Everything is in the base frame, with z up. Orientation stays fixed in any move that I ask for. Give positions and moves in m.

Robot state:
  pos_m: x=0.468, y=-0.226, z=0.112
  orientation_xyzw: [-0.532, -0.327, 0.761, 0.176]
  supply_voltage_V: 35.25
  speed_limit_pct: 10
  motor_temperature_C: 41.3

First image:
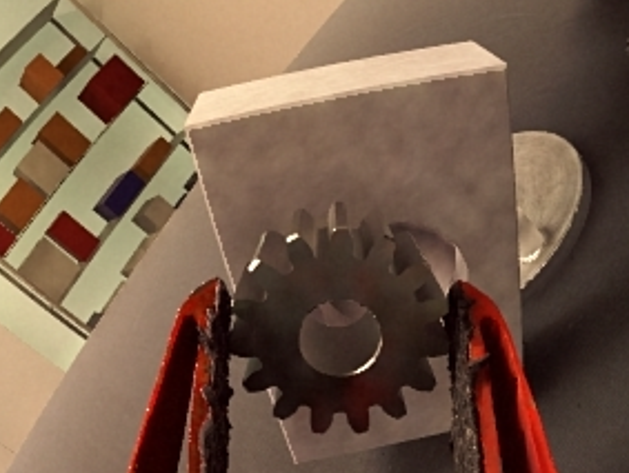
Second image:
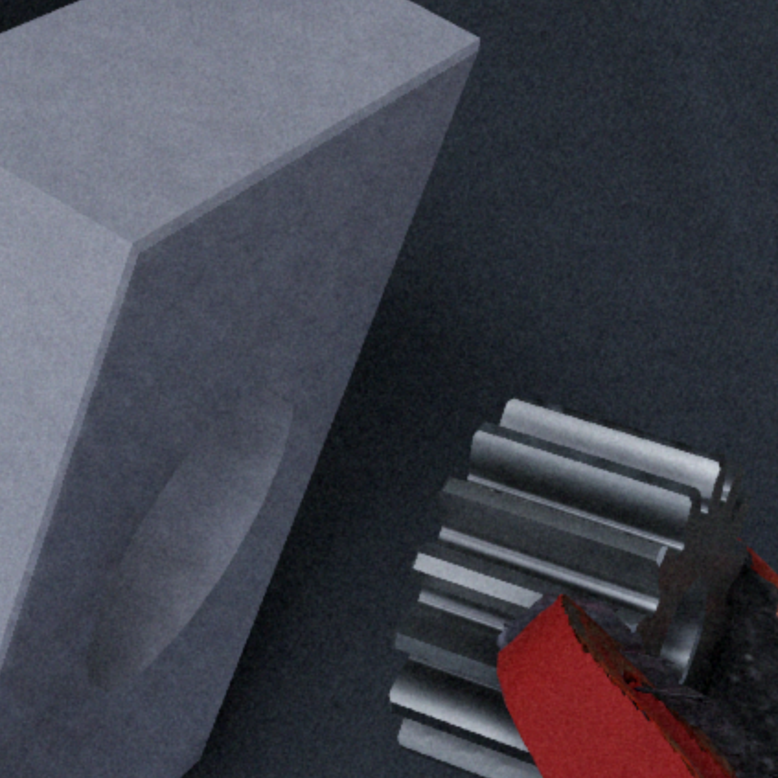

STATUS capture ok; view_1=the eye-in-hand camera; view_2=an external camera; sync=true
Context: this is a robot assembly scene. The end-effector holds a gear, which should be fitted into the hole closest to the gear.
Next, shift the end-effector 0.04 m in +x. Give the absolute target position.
x=0.508, y=-0.226, z=0.112
